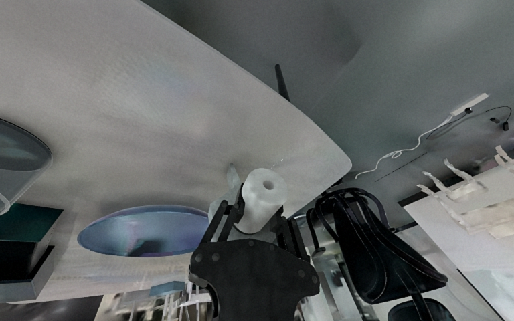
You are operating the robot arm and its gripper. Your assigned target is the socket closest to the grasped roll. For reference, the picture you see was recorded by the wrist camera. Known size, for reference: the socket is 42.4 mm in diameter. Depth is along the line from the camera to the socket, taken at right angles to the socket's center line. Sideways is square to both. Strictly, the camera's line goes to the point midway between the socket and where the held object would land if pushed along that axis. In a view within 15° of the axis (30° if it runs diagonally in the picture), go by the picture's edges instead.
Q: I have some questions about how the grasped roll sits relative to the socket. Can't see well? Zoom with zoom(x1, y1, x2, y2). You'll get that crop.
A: zoom(190, 150, 310, 270)
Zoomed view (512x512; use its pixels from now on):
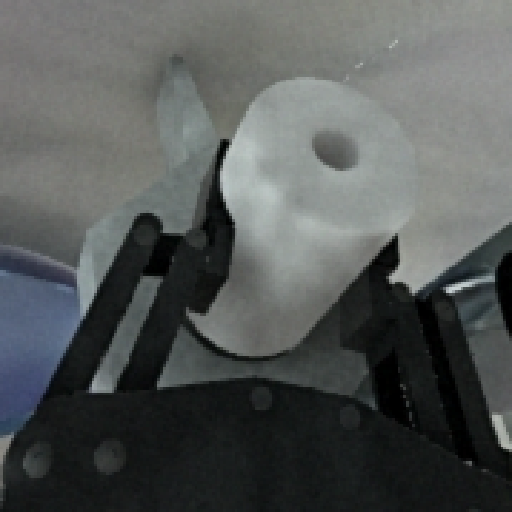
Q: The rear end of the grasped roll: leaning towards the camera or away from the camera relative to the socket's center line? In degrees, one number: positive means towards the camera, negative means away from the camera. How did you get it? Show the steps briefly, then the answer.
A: If it were straight, the grasped roll would be seen about 30° from end-on
It's seen about 31° from end-on
Its rear end leans 31 - 30 = 1° away from the camera, so its leading end points towards the camera
=> -1
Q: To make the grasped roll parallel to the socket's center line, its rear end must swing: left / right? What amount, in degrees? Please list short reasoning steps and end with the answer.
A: Leading end at [248, 280]
50 mm back along its center line: [316, 177]
If it were straight, that would be at [311, 178]
The difference has a component of 4.0 px right
At about 4.59 px/mm, that's 4.0 / 4.59 = 0.9 mm
Its rear end leans asin(0.9 / 50) = 1° that way, so its leading end points left
=> 1° left
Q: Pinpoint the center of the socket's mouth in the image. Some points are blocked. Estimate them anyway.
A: [246, 280]
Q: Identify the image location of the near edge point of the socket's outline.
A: [205, 347]
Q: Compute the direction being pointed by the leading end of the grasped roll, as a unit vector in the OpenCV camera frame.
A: [-0.34, 0.69, 0.64]
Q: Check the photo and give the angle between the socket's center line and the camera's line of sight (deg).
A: 30
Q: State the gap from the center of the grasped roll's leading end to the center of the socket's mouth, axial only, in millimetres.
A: 1.1
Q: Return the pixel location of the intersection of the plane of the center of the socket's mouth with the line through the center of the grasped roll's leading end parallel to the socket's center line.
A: [247, 282]
